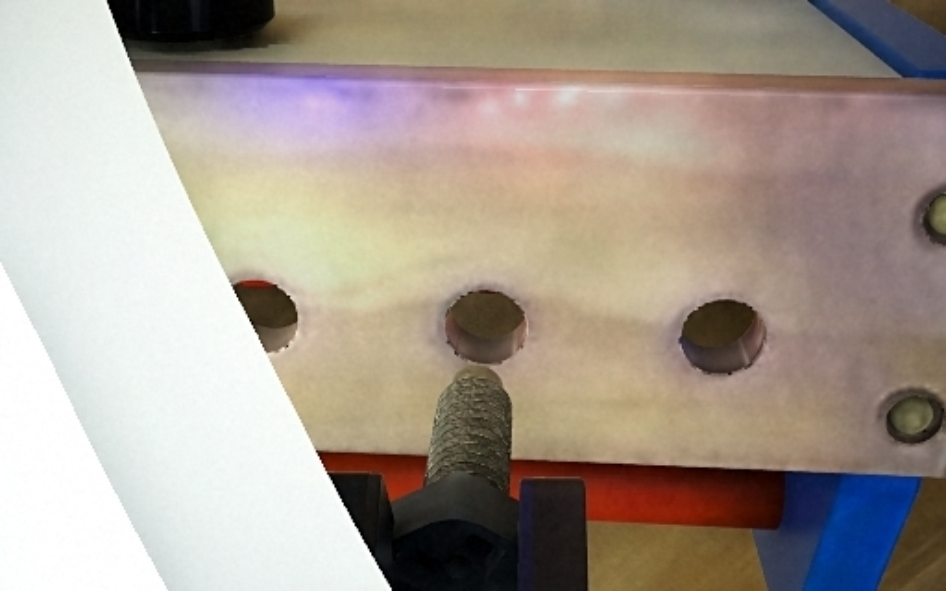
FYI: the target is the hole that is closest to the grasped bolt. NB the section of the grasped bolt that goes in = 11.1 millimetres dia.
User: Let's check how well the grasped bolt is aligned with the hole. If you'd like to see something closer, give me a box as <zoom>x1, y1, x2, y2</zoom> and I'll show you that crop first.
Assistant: <zoom>340, 220, 700, 580</zoom>
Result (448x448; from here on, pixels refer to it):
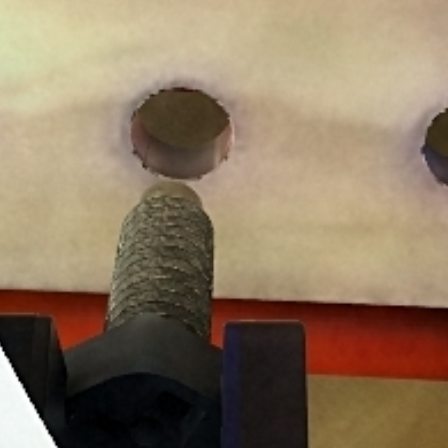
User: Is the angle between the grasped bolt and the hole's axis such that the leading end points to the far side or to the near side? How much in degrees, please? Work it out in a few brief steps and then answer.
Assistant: Leading end at (170, 208)
30 mm back along its center line: (157, 336)
If it were straight, that would be at (153, 345)
The difference has a component of 9.3 px to the near side
At about 7.98 px/mm, that's 9.3 / 7.98 = 1.2 mm
Its back end leans asin(1.2 / 30) = 2° that way, so its leading end points to the far side
=> 2 degrees to the far side
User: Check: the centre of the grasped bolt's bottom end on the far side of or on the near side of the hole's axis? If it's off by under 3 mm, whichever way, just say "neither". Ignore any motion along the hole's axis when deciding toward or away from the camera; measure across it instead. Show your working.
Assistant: Leading end at (170, 208), hole at (181, 135)
Gap along the axis ≈ 22.1 mm
Pushed straight in, it lands at (179, 132)
Its miss has a component of 2.6 px to the near side
Scale that way ≈ 6.46 px/mm
Offset = 2.6 / 6.46 = 0.4 mm
=> neither
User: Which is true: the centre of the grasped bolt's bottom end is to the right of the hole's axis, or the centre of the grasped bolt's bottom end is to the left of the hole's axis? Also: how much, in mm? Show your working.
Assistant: Leading end at (170, 208), hole at (181, 135)
Gap along the axis ≈ 22.1 mm
Pushed straight in, it lands at (179, 132)
Its miss has a component of 1.8 px left
Scale that way ≈ 7.17 px/mm
Offset = 1.8 / 7.17 = 0.3 mm
=> 0.3 mm left
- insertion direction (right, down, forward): [0.06, -0.41, 0.91]
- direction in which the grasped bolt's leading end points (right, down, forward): [0.05, -0.37, 0.93]
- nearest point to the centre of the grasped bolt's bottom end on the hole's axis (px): (172, 211)
